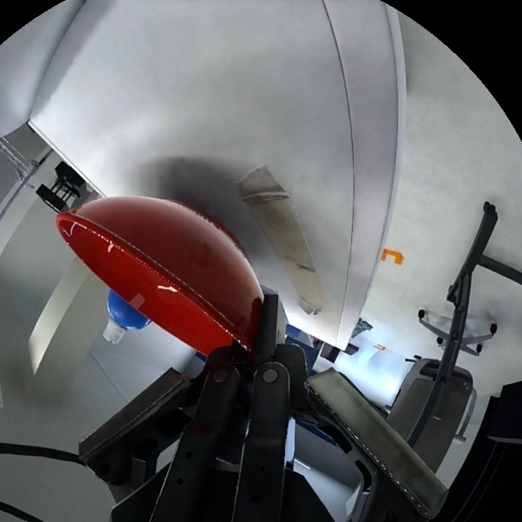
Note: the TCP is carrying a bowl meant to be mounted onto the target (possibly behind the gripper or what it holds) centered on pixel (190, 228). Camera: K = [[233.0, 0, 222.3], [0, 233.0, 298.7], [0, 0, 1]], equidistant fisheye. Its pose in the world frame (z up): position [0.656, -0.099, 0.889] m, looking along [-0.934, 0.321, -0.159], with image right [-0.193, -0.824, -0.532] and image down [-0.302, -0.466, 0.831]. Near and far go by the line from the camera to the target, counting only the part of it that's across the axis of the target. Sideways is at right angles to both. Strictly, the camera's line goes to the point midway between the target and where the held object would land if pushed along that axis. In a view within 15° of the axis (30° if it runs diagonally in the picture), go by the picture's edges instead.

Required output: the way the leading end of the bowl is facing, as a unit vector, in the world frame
[-0.16, 0.04, -0.99]
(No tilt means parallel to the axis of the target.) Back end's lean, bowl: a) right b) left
b
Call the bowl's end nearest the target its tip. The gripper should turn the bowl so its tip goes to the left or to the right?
So the tip goes to the left.
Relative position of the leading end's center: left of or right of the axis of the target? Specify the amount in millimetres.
13.3 mm right
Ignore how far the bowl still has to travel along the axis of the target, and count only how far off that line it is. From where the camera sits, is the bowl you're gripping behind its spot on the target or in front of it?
In front
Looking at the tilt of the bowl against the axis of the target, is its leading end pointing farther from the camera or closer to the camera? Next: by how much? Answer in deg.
9° farther
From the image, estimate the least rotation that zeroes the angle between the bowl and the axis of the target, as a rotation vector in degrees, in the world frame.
[-3, -9, 0]
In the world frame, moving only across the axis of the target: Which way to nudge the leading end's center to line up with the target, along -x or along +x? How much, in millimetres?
3.1 mm -x
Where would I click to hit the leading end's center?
(197, 249)
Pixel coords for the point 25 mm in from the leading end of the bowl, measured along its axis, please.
(176, 276)
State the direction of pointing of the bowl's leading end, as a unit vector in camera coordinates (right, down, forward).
[0.52, -0.79, 0.32]
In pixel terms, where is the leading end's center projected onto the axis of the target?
(179, 242)
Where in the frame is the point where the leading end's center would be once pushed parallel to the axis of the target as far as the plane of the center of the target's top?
(208, 234)
